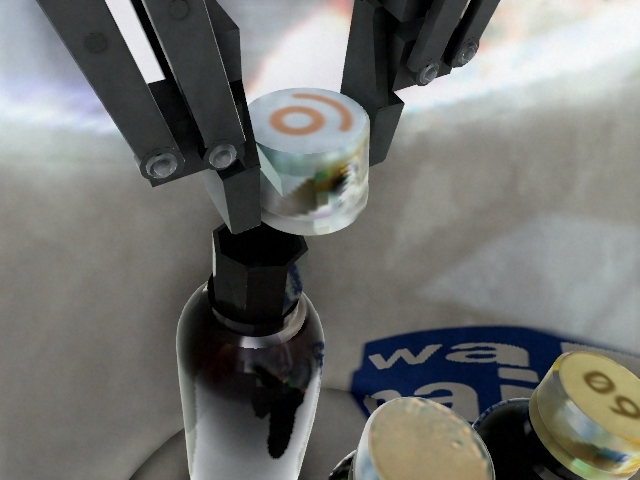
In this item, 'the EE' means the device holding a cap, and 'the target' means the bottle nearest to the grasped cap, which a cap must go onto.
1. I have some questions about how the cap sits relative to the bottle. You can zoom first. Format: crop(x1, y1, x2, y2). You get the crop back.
crop(180, 50, 480, 350)
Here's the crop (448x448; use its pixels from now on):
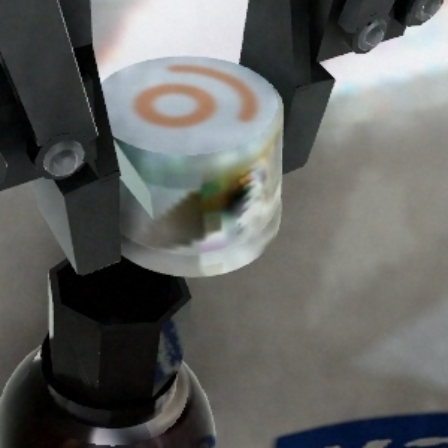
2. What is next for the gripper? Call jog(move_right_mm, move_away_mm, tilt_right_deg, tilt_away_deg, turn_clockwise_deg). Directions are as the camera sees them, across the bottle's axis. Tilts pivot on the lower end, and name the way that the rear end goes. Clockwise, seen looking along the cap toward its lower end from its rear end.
jog(-10.5, -1.5, 7, 9, 0)
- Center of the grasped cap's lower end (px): (188, 211)
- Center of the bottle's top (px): (120, 283)
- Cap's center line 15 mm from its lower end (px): (186, 135)
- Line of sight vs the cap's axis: 50°
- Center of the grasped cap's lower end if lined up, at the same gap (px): (125, 208)
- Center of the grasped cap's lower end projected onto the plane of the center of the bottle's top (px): (178, 284)
